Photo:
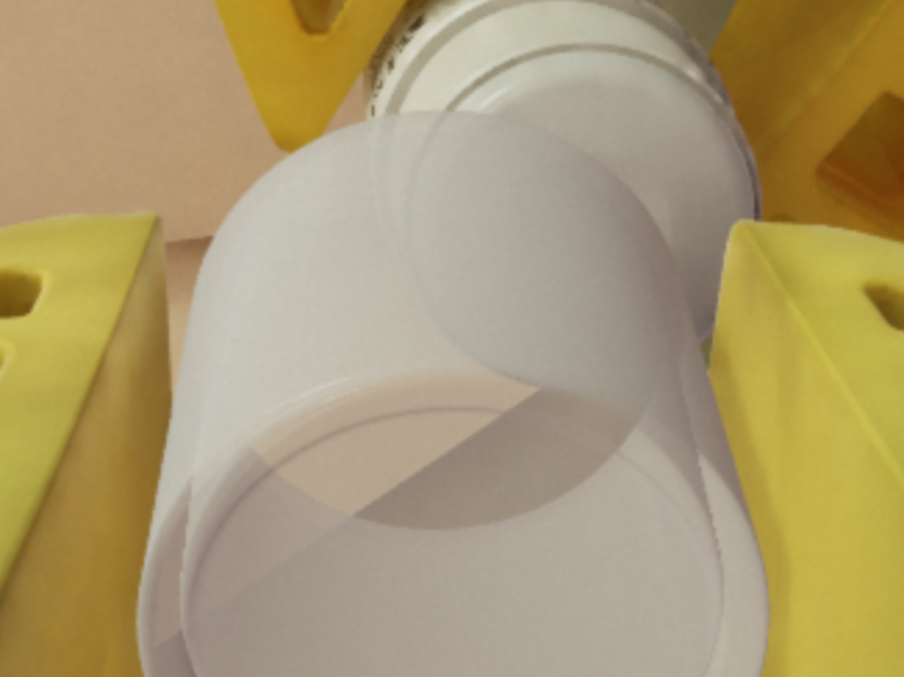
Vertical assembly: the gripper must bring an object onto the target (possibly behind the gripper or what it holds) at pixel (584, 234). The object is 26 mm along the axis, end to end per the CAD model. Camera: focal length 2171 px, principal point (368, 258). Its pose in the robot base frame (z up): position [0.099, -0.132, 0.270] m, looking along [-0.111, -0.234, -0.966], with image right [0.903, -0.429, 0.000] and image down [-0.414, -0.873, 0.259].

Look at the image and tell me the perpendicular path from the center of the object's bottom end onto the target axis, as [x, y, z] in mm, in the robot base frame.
[8.7, -3.5, 0.0]
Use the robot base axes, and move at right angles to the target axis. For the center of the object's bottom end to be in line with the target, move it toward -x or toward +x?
+x
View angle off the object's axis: 28°
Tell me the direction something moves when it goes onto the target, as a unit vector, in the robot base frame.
[0.00, 0.00, -1.00]
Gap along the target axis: 18.6 mm
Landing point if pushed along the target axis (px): (427, 244)
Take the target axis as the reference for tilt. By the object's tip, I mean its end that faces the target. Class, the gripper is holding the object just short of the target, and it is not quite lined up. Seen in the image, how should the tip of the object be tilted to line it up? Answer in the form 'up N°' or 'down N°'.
down 11°
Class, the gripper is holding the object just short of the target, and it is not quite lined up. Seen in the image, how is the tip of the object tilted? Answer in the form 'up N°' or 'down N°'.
up 11°
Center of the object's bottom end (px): (437, 335)
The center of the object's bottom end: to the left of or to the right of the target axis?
Left
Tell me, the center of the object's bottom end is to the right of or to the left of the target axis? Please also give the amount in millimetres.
Left, 9.3 mm
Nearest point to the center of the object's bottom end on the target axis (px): (619, 324)
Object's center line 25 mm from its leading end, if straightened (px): (456, 518)
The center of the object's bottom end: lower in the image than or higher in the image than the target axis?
Lower
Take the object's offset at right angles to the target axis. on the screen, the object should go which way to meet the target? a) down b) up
b
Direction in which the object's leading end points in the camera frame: [0.00, -0.44, 0.90]
